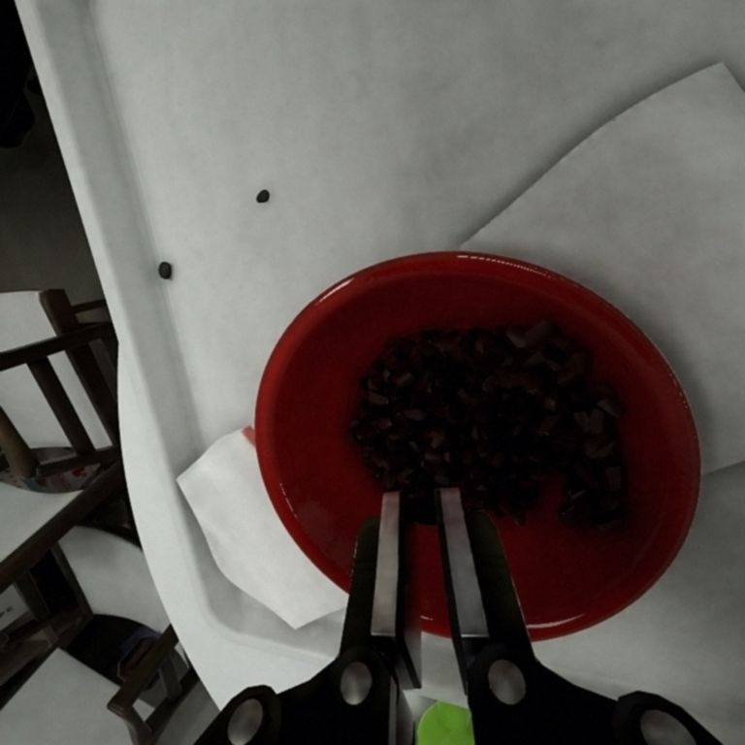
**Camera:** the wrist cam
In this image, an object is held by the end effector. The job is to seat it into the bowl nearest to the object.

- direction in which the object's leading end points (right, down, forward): [0.15, -0.30, 0.94]
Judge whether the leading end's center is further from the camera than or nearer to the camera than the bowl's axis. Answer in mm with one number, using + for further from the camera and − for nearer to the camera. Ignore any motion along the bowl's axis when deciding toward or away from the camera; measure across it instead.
-10.2
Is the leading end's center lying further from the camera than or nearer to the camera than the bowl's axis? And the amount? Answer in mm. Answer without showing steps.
nearer, 10.2 mm
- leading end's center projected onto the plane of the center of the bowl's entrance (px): (440, 452)
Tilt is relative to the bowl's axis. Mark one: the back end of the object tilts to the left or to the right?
right
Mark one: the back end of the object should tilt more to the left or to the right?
left
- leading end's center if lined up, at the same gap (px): (424, 536)
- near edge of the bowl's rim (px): (490, 274)
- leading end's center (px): (425, 506)
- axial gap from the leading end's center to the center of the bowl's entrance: 32.7 mm
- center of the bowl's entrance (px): (439, 476)
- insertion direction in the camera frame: [0.31, -0.26, 0.91]
